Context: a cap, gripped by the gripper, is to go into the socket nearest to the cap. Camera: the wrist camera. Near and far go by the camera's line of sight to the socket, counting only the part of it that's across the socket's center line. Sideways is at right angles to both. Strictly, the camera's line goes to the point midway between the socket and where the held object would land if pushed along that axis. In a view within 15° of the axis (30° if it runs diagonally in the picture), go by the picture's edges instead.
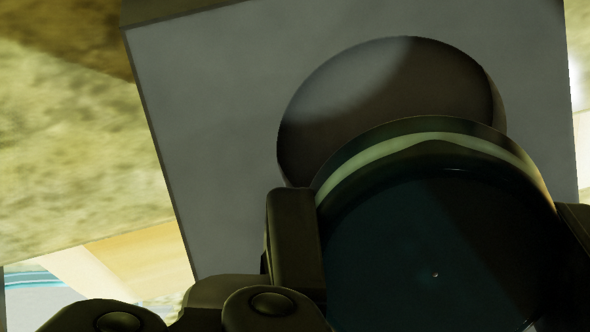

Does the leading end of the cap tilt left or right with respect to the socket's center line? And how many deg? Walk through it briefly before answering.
Leading end at (423, 220)
10 mm back along its center line: (431, 256)
If it were straight, that would be at (437, 253)
The difference has a component of 7.5 px left
At about 6.41 px/mm, that's 7.5 / 6.41 = 1.2 mm
Its rear end leans asin(1.2 / 10) = 7° that way, so its leading end points right
So: Right, 7°
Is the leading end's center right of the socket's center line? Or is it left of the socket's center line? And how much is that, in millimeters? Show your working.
Leading end at (423, 220), socket at (391, 144)
Gap along the axis ≈ 28.9 mm
Pushed straight in, it lands at (388, 142)
Its miss has a component of 2.3 px left
Scale that way ≈ 5.27 px/mm
Offset = 2.3 / 5.27 = 0.4 mm
So: Left, 0.4 mm
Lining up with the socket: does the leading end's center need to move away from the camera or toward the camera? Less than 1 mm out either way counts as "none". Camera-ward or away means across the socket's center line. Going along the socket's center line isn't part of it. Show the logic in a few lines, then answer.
Leading end at (423, 220), socket at (391, 144)
Gap along the axis ≈ 28.9 mm
Pushed straight in, it lands at (388, 142)
Its miss has a component of 3.3 px toward the camera
Scale that way ≈ 4.55 px/mm
Offset = 3.3 / 4.55 = 0.7 mm
So: none
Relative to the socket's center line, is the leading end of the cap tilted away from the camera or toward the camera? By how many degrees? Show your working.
If it were straight, the cap would be seen about 34° from end-on
It's seen about 35° from end-on
Its rear end leans 35 - 34 = 1° away from the camera, so its leading end points toward the camera
So: Toward, 1°
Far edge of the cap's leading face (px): (462, 307)
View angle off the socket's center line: 29°
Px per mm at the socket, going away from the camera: 4.5
